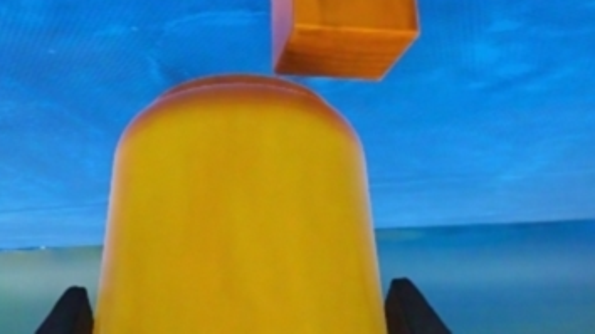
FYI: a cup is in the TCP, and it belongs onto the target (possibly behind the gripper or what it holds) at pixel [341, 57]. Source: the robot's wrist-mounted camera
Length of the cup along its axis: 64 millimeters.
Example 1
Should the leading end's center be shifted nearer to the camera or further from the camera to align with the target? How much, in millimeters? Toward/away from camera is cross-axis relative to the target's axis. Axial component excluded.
0.9 mm nearer
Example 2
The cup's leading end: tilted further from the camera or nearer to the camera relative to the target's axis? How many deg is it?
9° further
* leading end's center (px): (239, 121)
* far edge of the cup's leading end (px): (246, 159)
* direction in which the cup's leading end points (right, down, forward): [0.00, -0.86, 0.51]
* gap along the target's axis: 13.4 mm
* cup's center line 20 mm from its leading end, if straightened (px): (239, 217)
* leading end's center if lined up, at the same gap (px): (345, 117)
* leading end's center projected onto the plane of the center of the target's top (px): (239, 62)
